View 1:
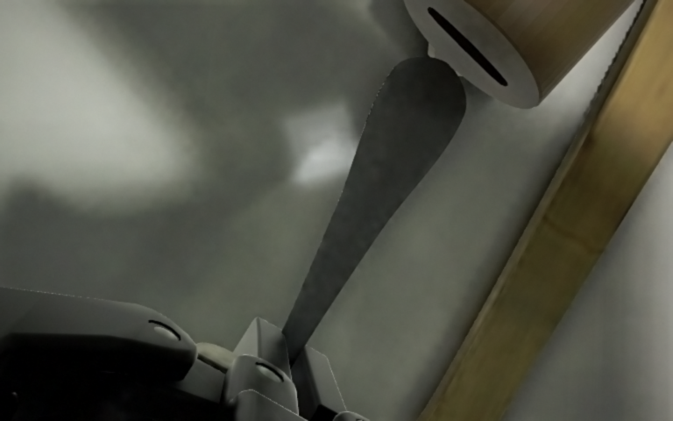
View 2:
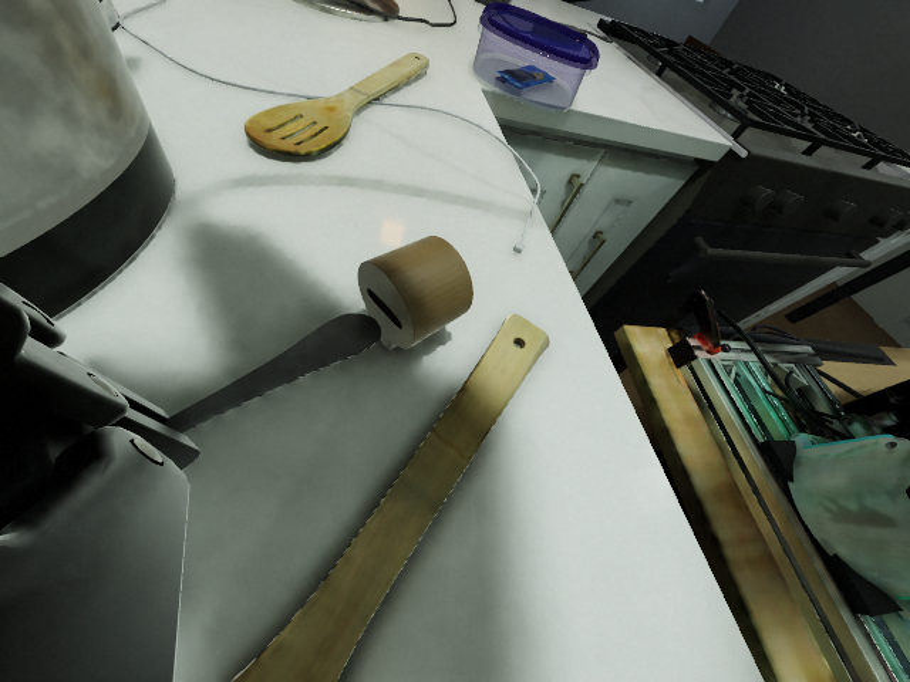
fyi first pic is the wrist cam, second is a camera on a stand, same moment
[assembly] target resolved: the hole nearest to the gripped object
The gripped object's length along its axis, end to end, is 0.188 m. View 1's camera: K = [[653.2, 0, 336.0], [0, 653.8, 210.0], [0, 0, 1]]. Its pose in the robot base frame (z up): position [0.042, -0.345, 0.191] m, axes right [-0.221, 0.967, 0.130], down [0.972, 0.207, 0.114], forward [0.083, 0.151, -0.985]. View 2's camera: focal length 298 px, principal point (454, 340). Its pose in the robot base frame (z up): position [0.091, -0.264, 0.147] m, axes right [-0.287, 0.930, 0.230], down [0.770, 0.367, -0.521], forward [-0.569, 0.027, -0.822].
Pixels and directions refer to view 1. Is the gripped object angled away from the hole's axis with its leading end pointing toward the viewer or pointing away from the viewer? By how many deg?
14° away
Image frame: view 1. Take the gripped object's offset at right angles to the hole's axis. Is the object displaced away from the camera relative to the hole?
Yes
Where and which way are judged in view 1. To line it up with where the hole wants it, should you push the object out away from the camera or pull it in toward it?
Pull in
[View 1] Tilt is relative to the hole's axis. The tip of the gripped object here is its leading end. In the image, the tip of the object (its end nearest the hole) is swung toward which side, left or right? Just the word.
left
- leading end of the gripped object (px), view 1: (444, 63)
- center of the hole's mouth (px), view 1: (468, 47)
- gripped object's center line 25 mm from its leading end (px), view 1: (400, 143)
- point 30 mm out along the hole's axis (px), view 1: (385, 136)
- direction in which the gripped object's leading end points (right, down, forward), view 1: [0.48, -0.85, 0.24]
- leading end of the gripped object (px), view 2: (374, 320)
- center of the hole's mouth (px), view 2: (384, 307)
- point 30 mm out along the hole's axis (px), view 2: (324, 338)
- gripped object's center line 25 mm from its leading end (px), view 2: (332, 343)
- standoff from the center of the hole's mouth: 5 mm
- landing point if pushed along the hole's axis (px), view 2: (382, 315)
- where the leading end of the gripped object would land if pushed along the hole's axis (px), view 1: (458, 49)
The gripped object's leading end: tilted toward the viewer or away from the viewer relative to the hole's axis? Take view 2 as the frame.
away
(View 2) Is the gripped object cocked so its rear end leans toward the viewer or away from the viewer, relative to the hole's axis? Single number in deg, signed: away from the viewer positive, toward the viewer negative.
-19
